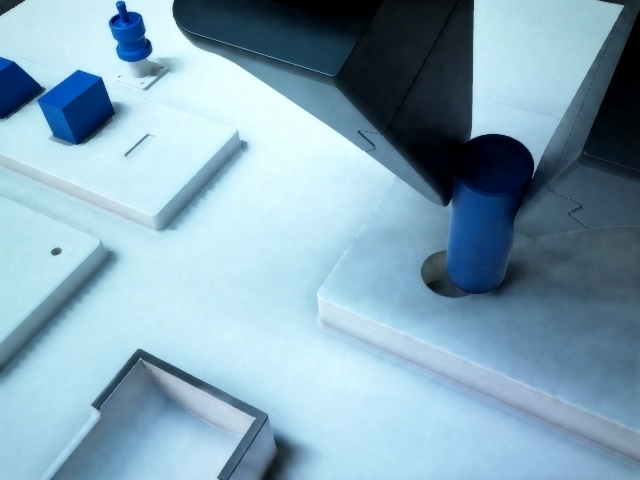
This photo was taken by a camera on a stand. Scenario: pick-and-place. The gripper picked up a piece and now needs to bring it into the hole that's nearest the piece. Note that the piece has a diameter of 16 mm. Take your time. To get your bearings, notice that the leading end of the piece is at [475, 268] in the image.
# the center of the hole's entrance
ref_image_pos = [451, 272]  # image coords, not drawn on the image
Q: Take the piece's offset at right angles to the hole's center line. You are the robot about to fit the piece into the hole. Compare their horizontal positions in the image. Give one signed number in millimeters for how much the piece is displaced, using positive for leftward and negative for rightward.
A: -6.1 mm
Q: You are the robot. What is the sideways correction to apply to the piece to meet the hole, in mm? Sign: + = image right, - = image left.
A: -6.1 mm
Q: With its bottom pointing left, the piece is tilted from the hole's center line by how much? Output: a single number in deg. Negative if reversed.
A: -1
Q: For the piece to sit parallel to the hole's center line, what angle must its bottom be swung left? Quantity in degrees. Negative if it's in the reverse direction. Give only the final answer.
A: 1
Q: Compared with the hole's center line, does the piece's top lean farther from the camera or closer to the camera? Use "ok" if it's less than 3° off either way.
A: closer
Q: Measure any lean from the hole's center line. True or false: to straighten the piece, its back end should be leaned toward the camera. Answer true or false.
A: false
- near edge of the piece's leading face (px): [470, 294]
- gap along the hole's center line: 0.0035 m
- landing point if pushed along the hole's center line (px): [473, 276]
